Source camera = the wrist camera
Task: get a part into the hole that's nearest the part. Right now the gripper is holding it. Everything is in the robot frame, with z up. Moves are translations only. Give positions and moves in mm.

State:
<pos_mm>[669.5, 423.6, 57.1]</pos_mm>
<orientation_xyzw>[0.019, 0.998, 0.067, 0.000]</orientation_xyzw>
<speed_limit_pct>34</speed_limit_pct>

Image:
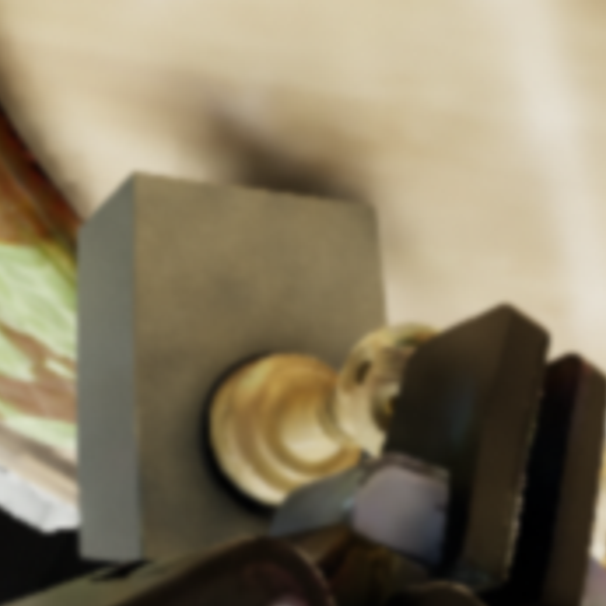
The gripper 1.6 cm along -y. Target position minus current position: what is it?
[0.0, -16.0, 0.0]
